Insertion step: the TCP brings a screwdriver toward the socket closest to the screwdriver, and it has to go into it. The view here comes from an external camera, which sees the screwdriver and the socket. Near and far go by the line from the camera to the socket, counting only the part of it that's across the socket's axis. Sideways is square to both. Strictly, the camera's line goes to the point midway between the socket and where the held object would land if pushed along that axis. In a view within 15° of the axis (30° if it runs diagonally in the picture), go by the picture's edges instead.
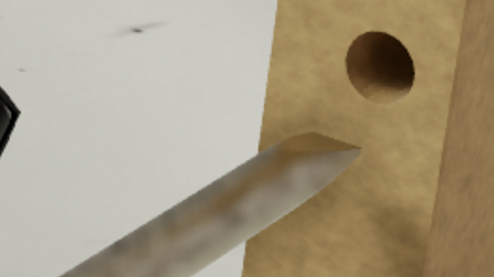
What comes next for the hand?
Shift the screwdriver 3.0 mm toward the top of the picture and 3.5 mm toward the viewer. Then slide it straight in.
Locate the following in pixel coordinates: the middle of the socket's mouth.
(380, 67)
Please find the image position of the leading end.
(336, 143)
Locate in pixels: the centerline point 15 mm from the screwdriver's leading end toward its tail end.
(240, 204)
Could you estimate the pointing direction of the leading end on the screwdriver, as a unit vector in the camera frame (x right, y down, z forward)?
[0.38, -0.32, 0.87]
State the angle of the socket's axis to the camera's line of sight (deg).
31.8 deg
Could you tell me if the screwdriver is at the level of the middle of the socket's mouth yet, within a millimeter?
No
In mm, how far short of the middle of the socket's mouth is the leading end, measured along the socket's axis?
5.4 mm
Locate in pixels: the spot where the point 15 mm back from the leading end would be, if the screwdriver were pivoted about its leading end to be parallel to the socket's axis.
(240, 206)
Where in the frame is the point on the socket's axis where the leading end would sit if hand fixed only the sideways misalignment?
(347, 88)
